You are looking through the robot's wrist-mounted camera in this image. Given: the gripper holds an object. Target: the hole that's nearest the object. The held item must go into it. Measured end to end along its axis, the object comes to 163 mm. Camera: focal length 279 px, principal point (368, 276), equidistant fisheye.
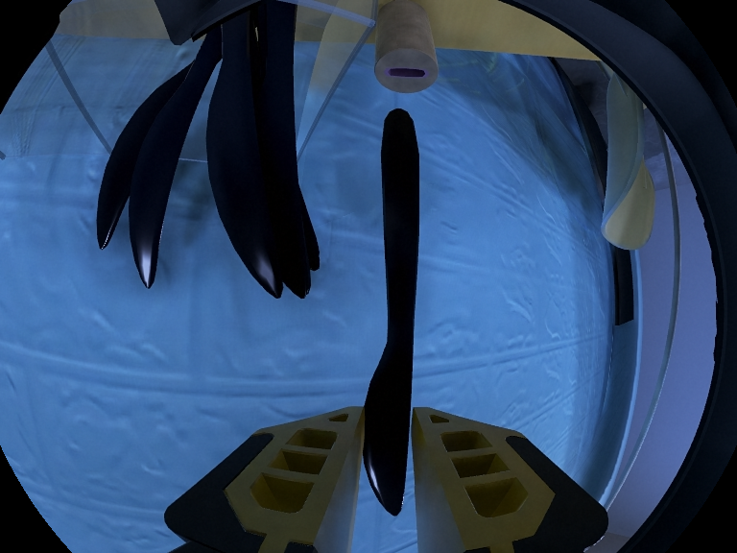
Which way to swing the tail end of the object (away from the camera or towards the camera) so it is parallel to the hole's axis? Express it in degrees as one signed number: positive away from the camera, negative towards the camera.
-4
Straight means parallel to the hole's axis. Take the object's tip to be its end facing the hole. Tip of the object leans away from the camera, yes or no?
No
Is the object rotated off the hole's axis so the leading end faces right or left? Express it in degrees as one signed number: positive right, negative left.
1
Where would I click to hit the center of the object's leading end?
(398, 110)
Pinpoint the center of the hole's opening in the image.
(406, 72)
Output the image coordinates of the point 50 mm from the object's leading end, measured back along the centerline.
(398, 232)
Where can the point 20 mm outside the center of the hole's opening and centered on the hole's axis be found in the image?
(408, 103)
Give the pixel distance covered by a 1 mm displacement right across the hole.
2.3
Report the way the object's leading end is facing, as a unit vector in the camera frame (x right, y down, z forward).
[0.04, -1.00, 0.06]
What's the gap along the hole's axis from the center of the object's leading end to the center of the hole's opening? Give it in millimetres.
23.1 mm
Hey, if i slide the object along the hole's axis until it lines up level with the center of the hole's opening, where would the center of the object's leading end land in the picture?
(397, 73)
